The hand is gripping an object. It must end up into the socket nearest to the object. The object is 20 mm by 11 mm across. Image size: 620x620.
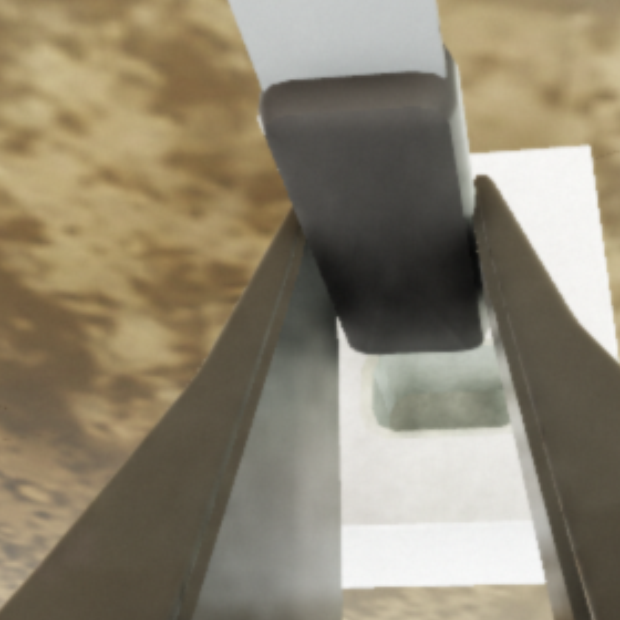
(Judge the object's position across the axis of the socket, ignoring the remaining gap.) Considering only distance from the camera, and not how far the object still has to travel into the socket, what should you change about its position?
Move it closer to the camera
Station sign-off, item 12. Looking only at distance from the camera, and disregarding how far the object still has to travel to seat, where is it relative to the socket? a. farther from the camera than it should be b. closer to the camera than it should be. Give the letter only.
a
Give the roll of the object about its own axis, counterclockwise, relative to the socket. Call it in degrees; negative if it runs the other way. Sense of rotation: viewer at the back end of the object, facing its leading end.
-1
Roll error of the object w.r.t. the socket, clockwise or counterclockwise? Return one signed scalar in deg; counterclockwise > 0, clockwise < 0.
-1
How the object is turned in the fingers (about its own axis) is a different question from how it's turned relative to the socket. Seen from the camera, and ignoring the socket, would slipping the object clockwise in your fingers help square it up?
No
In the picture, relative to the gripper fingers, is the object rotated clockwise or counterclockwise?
It's rotated clockwise.
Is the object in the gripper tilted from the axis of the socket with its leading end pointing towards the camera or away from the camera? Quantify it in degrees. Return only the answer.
0°
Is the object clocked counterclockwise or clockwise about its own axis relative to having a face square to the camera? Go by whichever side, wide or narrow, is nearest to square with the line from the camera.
clockwise
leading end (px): (419, 325)
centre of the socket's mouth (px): (447, 387)
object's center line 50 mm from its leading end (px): (361, 105)
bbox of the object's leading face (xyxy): [356, 292, 484, 358]
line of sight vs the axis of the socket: 23°
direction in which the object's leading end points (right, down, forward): [0.14, 0.61, 0.78]
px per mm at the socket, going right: 7.2
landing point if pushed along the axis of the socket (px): (423, 339)
